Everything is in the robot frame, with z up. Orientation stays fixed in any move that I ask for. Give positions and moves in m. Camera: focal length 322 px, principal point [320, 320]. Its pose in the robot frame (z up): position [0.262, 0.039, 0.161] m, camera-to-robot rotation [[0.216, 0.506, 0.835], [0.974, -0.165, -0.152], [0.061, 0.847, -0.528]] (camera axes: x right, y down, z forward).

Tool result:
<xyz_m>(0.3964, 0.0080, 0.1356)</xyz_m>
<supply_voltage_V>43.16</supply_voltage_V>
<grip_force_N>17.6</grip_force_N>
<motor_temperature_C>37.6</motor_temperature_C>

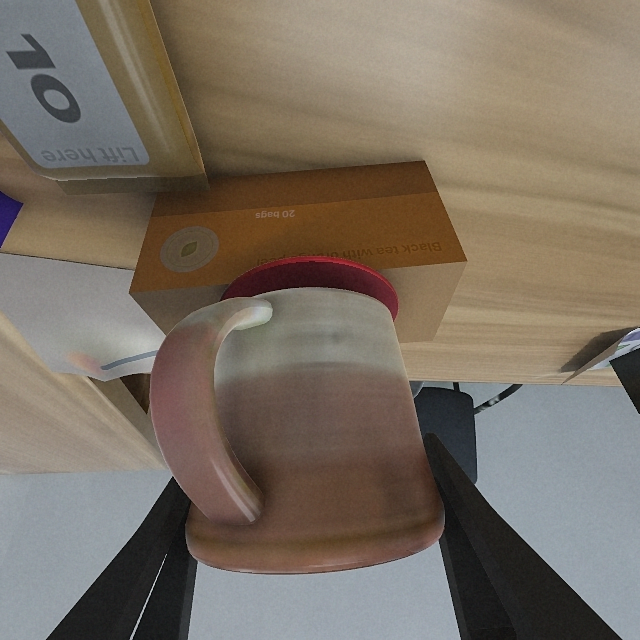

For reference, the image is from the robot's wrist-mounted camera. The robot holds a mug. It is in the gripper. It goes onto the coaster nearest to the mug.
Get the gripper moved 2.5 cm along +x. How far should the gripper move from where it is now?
(0.0250, 0.0000, 0.0000)
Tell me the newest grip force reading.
17.6 N
